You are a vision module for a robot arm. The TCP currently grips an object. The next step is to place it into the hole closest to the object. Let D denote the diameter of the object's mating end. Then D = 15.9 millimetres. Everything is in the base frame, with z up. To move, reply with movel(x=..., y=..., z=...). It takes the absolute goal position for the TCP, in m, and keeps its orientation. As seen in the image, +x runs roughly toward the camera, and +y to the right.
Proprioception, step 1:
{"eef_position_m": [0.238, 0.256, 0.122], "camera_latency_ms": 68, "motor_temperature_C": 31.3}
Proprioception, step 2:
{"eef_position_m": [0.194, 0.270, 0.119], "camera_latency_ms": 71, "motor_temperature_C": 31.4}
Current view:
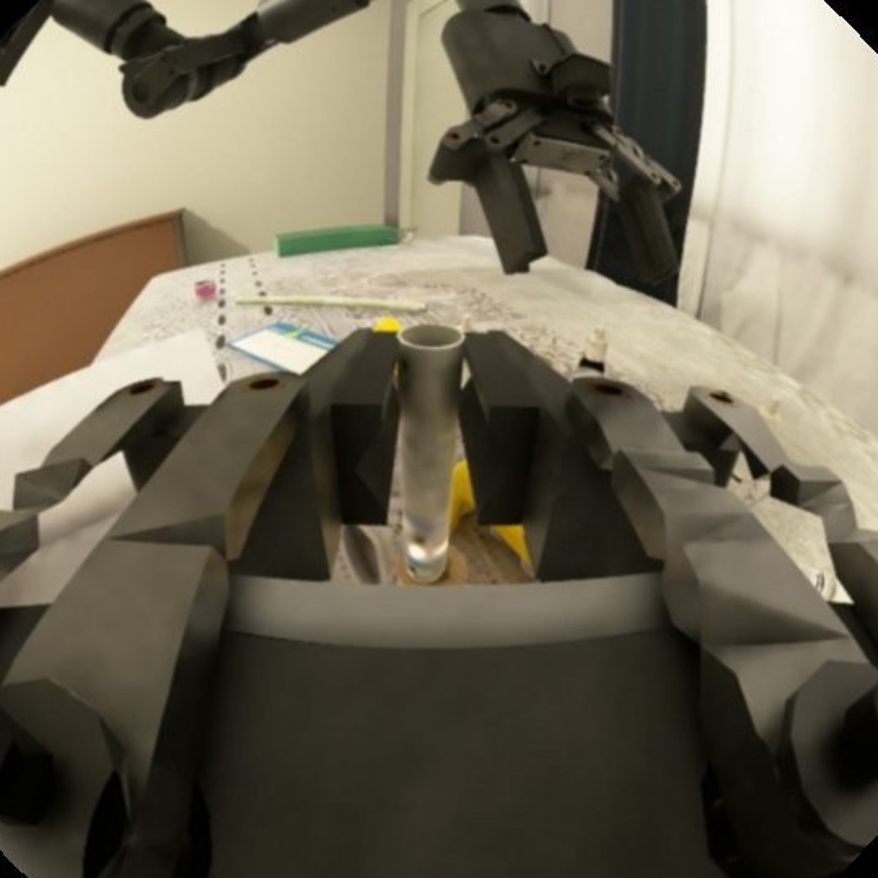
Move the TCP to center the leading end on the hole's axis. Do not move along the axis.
movel(x=0.191, y=0.273, z=0.119)
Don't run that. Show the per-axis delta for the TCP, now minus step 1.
[-0.044, 0.014, -0.003]
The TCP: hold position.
movel(x=0.194, y=0.270, z=0.119)
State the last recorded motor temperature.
31.4 C
